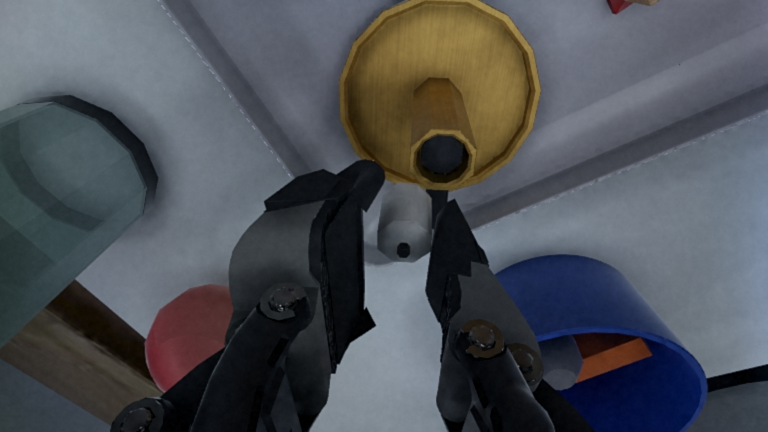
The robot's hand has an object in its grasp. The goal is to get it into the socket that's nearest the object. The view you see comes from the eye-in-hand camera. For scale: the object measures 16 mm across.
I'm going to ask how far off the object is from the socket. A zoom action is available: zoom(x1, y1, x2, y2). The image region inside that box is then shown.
zoom(310, 110, 510, 310)
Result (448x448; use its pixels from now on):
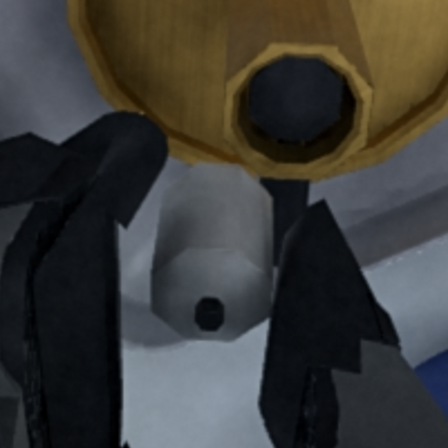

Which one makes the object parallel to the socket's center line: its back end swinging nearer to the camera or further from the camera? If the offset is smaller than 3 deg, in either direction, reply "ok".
nearer

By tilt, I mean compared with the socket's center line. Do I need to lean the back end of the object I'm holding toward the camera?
Yes.

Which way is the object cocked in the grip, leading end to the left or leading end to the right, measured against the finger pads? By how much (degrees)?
1 deg left

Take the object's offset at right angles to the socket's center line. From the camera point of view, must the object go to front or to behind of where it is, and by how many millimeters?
To front, 8.5 mm

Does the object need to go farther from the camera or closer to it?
Closer to the camera, by 8.5 mm.

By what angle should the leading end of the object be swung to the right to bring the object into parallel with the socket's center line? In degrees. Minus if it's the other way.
-1

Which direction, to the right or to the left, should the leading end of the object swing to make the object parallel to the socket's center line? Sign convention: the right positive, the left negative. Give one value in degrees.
-1
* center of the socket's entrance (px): [296, 114]
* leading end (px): [216, 202]
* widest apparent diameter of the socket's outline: 126 px
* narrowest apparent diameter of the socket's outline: 112 px
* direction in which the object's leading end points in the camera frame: [0.08, -0.60, 0.79]
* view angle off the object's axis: 35 deg
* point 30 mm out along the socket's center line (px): [306, 212]
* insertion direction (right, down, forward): [0.08, -0.53, 0.84]
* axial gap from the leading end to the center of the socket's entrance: 12.1 mm
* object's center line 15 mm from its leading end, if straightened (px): [213, 256]
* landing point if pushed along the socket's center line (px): [219, 164]
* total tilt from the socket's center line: 5 deg
